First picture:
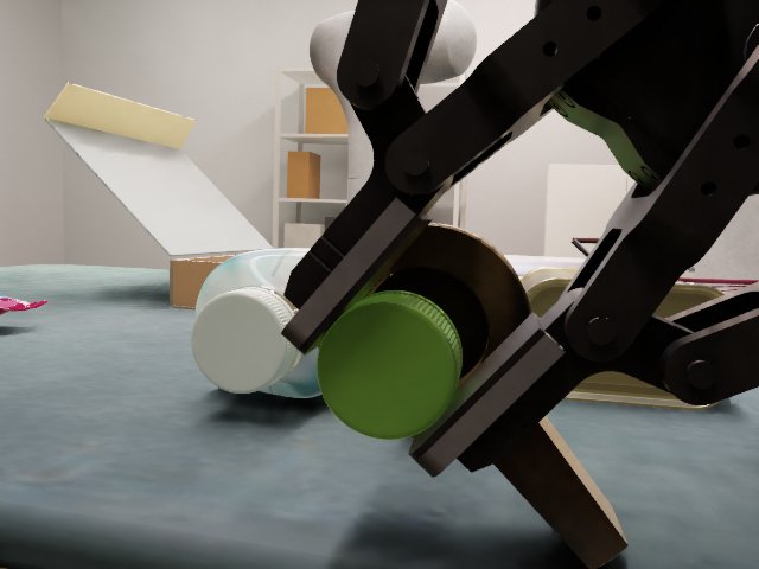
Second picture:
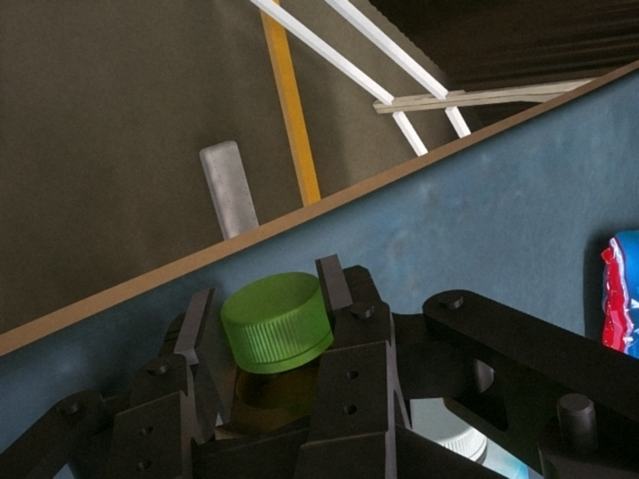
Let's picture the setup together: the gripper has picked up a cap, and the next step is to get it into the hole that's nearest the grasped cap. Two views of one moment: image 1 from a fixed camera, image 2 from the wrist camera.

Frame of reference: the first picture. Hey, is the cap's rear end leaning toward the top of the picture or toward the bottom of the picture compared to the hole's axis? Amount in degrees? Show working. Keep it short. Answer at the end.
Leading end at [395, 355]
10 mm back along its center line: [389, 365]
If it were straight, that would be at [389, 365]
The difference has a component of 0.7 px toward the bottom of the picture
At about 4.62 px/mm, that's 0.7 / 4.62 = 0.2 mm
Its rear end leans asin(0.2 / 10) = 1° that way, so its leading end points toward the top of the picture
Answer: 1 deg down

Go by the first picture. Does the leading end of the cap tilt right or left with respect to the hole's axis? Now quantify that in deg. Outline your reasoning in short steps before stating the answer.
Leading end at [395, 355]
10 mm back along its center line: [389, 365]
If it were straight, that would be at [389, 365]
The difference has a component of 0.1 px right
At about 4.63 px/mm, that's 0.1 / 4.63 = 0.0 mm
Its rear end leans asin(0.0 / 10) = 0° that way
Answer: 0 deg

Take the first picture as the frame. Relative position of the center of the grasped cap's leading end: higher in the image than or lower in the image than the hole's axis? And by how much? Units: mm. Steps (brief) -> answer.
Leading end at [395, 355], hole at [421, 332]
Gap along the axis ≈ 5.6 mm
Pushed straight in, it lands at [399, 351]
Its miss has a component of 19.2 px toward the bottom of the picture
Scale that way ≈ 4.19 px/mm
Offset = 19.2 / 4.19 = 4.6 mm
Answer: 4.6 mm lower
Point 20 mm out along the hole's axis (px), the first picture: [411, 348]
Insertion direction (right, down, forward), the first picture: [0.17, -0.09, 0.98]
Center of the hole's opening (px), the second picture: [289, 372]
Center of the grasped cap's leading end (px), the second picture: [285, 342]
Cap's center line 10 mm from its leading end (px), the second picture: [276, 312]
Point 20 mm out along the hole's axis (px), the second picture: [269, 311]
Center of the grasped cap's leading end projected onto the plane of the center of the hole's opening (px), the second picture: [291, 358]
